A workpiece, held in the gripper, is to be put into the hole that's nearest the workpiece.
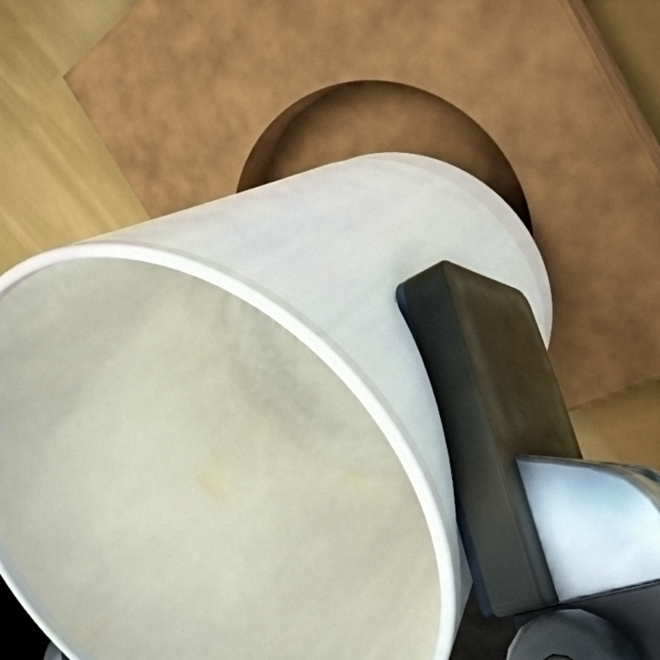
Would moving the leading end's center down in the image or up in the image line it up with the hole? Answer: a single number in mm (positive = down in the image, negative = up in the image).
-10.4
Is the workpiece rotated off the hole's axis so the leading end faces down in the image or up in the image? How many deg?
1° up
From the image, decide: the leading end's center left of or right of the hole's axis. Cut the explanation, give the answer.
right
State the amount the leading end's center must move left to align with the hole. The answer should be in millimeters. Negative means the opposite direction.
8.0
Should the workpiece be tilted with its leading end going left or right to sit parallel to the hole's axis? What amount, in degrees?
1° left
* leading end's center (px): [399, 302]
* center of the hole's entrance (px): [371, 247]
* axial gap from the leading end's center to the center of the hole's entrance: 3.3 mm
